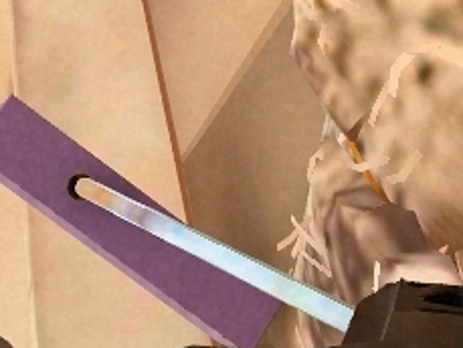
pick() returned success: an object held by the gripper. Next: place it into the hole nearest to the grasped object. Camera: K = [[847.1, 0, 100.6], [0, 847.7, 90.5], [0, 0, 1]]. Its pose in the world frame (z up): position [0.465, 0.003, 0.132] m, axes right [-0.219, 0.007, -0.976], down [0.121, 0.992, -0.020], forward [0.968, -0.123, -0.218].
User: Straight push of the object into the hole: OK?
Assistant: Not yet. Swing the object's tail end 12° left and 12° up in the image, pivoting on its leading end. Then guide it straight in.

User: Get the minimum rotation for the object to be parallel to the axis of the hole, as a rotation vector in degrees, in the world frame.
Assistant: [0, 12, 12]

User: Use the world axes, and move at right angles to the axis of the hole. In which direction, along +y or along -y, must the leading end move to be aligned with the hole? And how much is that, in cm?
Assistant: 0.04 cm +y

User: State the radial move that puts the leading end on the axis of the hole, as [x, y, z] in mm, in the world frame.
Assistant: [0.0, 0.4, 0.3]

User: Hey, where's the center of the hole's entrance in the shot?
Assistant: (80, 187)

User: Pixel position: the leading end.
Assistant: (82, 186)

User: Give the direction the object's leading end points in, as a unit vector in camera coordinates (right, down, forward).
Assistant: [-0.41, -0.09, 0.91]

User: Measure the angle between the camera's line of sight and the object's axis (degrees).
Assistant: 26

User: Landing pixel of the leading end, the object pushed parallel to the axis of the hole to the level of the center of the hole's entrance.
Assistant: (81, 186)
